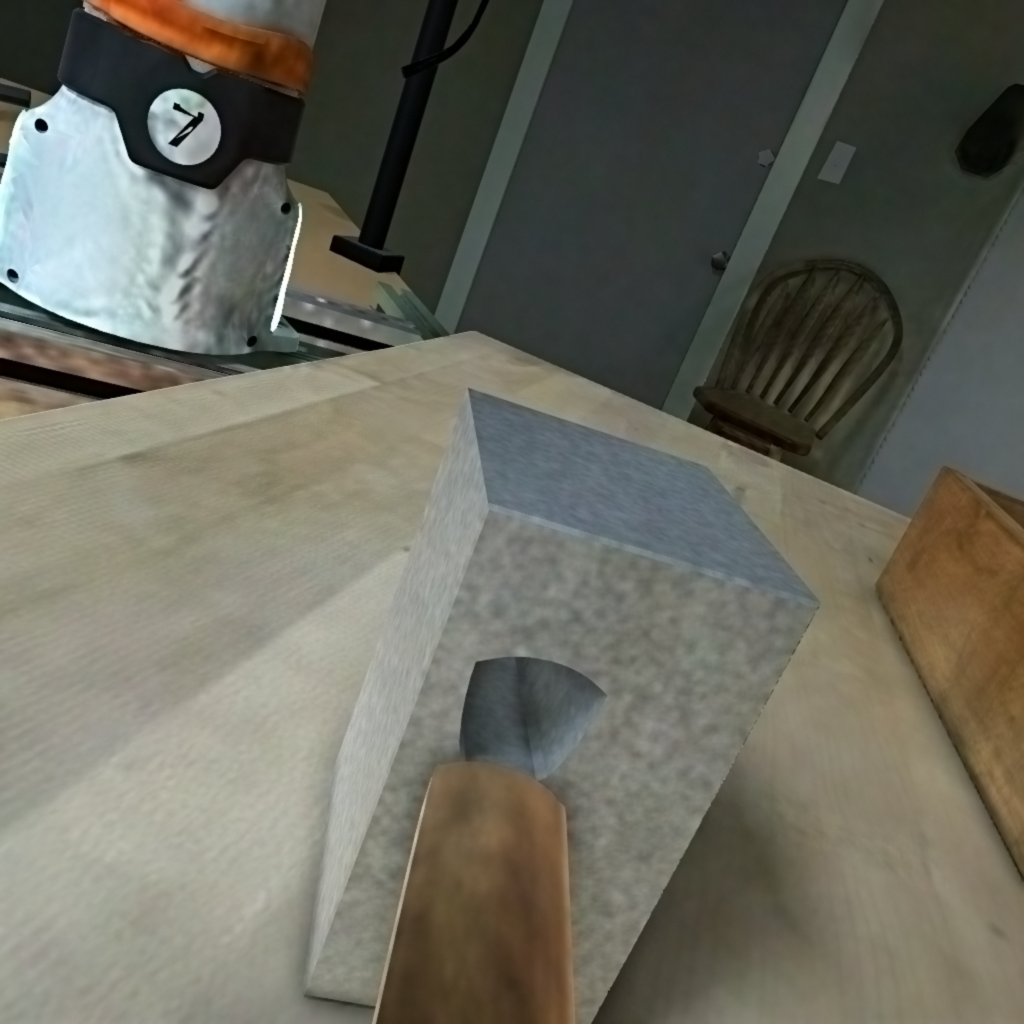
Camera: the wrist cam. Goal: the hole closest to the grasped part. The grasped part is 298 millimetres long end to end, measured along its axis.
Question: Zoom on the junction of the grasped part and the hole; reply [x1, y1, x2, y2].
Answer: [320, 520, 730, 930]
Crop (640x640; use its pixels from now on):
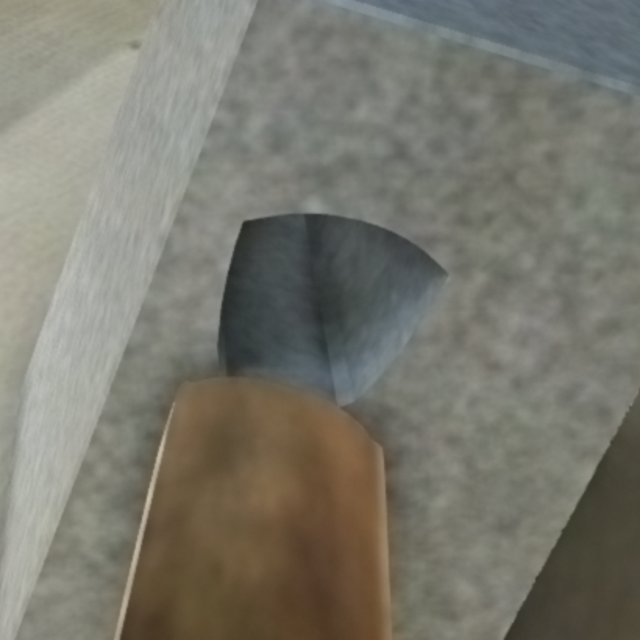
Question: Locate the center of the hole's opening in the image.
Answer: [320, 310]
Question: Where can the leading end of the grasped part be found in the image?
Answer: [255, 468]
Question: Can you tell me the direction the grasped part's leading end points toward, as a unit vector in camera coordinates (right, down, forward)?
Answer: [0.05, -0.37, 0.93]
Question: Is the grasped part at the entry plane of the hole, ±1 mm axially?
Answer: No
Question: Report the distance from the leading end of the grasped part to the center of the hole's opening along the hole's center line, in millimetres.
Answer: 11.8 mm
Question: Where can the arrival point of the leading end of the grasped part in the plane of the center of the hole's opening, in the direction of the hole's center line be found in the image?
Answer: [244, 344]
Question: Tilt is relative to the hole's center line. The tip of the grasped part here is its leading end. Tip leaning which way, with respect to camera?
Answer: Away from the camera.
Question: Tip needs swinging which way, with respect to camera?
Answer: Toward the camera.
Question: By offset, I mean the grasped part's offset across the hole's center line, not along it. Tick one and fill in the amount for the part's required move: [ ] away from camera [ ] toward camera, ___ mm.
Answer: Toward camera, 1.9 mm
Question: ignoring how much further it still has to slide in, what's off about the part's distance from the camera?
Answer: it's too far
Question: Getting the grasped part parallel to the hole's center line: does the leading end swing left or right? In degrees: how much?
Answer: Left, 8 degrees
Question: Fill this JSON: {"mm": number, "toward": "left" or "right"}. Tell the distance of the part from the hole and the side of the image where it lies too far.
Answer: {"mm": 5.4, "toward": "left"}
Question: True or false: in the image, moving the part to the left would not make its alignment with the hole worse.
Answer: False
